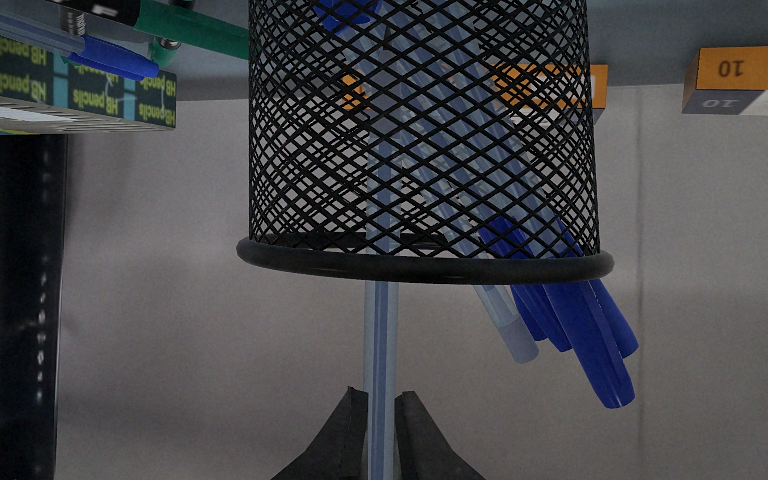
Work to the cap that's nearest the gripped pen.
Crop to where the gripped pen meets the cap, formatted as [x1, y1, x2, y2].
[300, 0, 470, 170]
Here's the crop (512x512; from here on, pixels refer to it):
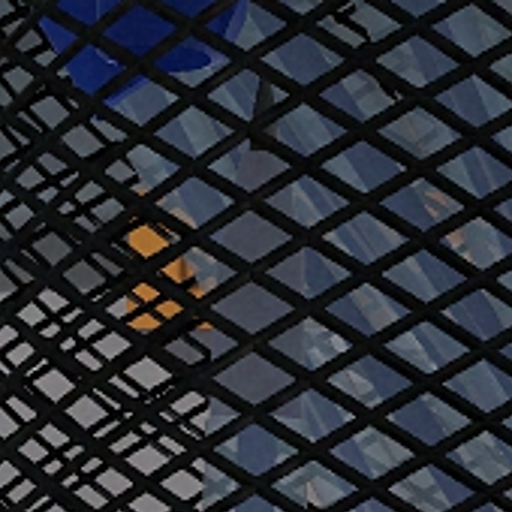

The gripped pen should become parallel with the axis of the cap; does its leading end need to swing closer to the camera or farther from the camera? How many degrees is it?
0 degrees

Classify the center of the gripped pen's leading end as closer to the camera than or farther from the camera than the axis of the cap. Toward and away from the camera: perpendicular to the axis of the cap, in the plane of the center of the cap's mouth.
closer

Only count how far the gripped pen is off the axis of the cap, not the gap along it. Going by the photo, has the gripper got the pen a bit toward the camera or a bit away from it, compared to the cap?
A bit toward the camera, 2.2 mm.

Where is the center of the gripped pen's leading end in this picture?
(265, 71)

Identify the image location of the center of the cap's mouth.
(160, 57)

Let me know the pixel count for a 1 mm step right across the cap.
13.8

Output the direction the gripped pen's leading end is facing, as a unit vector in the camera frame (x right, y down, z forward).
[0.03, -1.00, -0.06]

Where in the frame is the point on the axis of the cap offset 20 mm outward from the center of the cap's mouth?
(151, 334)

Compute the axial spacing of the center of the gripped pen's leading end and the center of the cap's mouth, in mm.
1.2 mm

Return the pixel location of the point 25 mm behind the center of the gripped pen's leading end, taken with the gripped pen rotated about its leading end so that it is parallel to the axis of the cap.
(253, 421)
